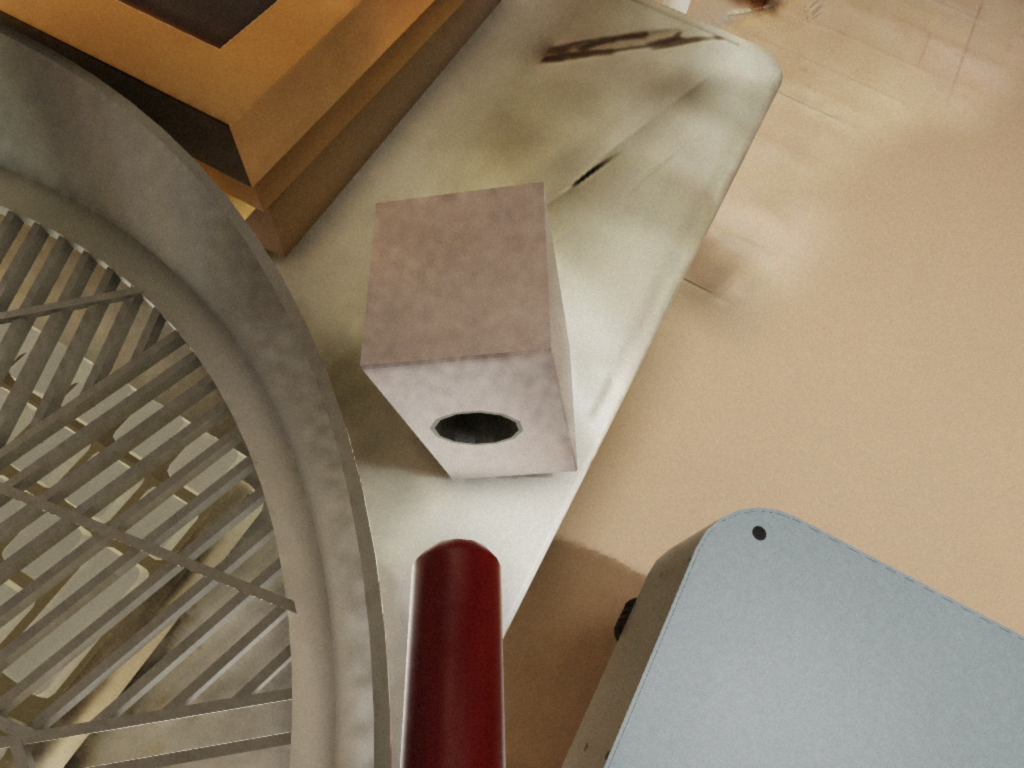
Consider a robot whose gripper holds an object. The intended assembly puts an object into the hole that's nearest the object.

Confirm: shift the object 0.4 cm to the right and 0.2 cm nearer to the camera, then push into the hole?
Not yet. Tilt the object's back end 10° further from the camera, pivoting on its leading end. Then make that move, and slide it straight in.
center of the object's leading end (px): (457, 549)
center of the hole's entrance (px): (476, 429)
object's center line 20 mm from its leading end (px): (455, 636)
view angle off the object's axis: 69°
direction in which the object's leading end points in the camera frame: [-0.03, -0.81, 0.58]
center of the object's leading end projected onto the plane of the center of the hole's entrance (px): (459, 431)
